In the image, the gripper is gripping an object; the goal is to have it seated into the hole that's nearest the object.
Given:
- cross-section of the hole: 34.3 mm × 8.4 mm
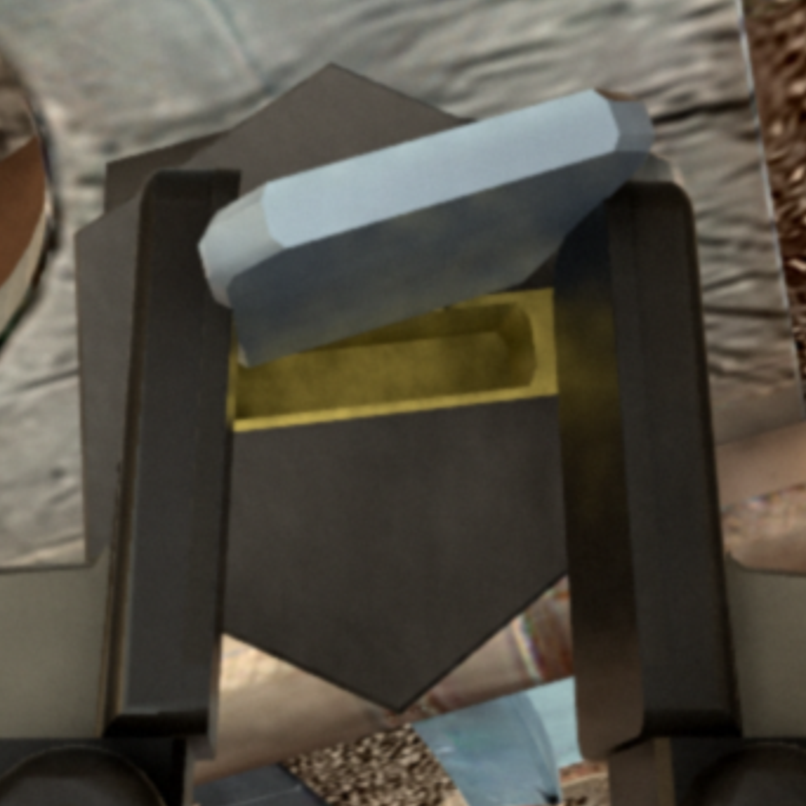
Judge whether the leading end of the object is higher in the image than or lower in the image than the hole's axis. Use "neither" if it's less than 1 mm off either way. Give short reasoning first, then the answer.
Leading end at (381, 305), hole at (362, 361)
Gap along the axis ≈ 1.6 mm
Pushed straight in, it lands at (380, 308)
Its miss has a component of 53.8 px up in the image
Scale that way ≈ 10.21 px/mm
Offset = 53.8 / 10.21 = 5.3 mm
Final answer: higher
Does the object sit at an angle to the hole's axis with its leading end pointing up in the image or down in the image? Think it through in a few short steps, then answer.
Leading end at (381, 305)
50 mm back along its center line: (424, 209)
If it were straight, that would be at (424, 161)
The difference has a component of 46.8 px down in the image
At about 14.37 px/mm, that's 46.8 / 14.37 = 3.3 mm
Its back end leans asin(3.3 / 50) = 4° that way, so its leading end points up in the image
Final answer: up
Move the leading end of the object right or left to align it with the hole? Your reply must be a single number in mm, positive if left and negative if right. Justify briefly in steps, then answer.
Leading end at (381, 305), hole at (362, 361)
Gap along the axis ≈ 1.6 mm
Pushed straight in, it lands at (380, 308)
Its miss has a component of 17.2 px right
Scale that way ≈ 10.1 px/mm
Offset = 17.2 / 10.1 = 1.7 mm
Final answer: 1.7
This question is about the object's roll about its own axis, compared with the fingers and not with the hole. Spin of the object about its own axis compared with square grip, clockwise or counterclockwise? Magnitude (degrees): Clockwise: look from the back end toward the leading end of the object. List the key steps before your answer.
Across its leading end, its midline runs from (233, 350) to (524, 261)
Square in the fingers, that would run from (228, 301) to (532, 308)
So it's rolled about 18° counterclockwise
Final answer: counterclockwise, 18°
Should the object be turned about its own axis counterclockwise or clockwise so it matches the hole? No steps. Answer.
clockwise
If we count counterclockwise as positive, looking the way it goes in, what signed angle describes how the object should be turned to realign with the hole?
-11°
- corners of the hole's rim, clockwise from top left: (183, 338), (527, 300), (540, 385), (189, 426)
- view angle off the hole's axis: 9°
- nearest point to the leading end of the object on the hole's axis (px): (363, 359)
